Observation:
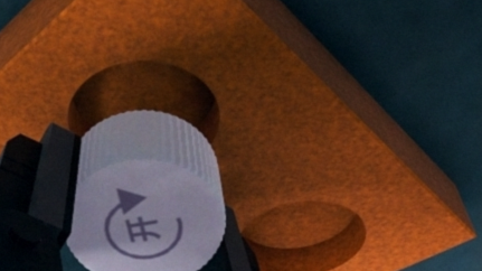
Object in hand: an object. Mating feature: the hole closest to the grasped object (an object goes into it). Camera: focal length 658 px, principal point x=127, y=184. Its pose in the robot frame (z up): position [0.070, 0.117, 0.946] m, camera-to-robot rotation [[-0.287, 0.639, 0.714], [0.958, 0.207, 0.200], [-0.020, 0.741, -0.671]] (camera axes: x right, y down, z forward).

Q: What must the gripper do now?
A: Swing the object's rear end 14° away from the camera, pivoting on its leading end. Shift the object 4.0 mm away from the camera. Then push it straight in.

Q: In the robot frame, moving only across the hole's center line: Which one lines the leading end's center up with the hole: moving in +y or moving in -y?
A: +y

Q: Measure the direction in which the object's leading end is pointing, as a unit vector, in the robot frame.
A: [0.23, 0.07, -0.97]

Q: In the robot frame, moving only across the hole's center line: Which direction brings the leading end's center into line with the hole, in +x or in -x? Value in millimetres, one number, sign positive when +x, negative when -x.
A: 3.8

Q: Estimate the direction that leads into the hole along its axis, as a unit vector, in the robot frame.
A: [0.00, 0.00, -1.00]
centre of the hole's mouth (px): x=143, y=122
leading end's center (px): x=143, y=175
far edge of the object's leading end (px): x=143, y=235
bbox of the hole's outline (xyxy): [67, 60, 219, 174]
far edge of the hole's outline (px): x=143, y=174
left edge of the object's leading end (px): x=68, y=175
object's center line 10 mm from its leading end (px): x=143, y=203
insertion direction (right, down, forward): [0.02, -0.74, 0.67]
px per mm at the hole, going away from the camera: 3.1
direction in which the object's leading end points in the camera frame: [0.02, -0.55, 0.83]
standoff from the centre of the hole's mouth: 21.2 mm
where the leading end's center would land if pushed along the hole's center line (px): x=143, y=109
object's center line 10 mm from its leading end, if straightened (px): x=143, y=212
